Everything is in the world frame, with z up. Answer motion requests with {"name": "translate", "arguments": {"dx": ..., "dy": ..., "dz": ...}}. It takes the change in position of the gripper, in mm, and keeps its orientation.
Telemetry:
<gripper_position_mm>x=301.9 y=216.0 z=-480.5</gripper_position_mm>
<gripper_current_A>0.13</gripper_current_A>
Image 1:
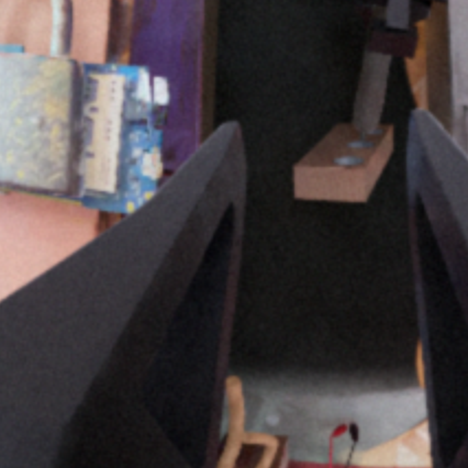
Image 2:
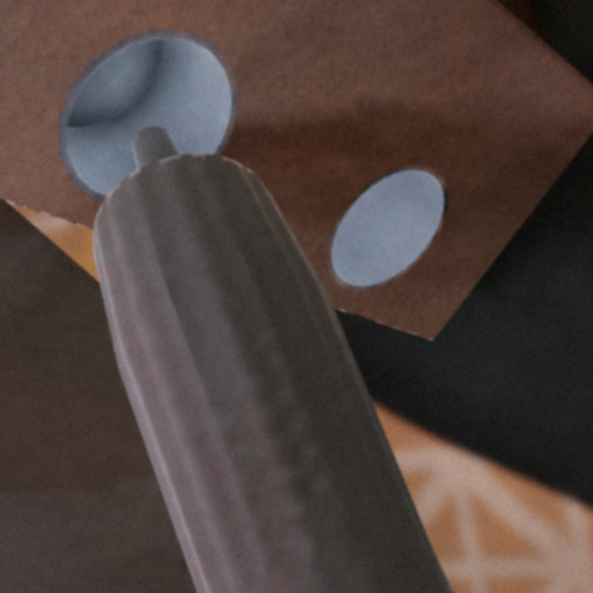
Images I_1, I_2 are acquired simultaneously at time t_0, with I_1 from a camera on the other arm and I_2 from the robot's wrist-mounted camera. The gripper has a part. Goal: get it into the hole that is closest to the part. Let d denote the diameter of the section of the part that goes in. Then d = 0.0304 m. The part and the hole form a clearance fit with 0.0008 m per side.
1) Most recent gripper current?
0.13 A
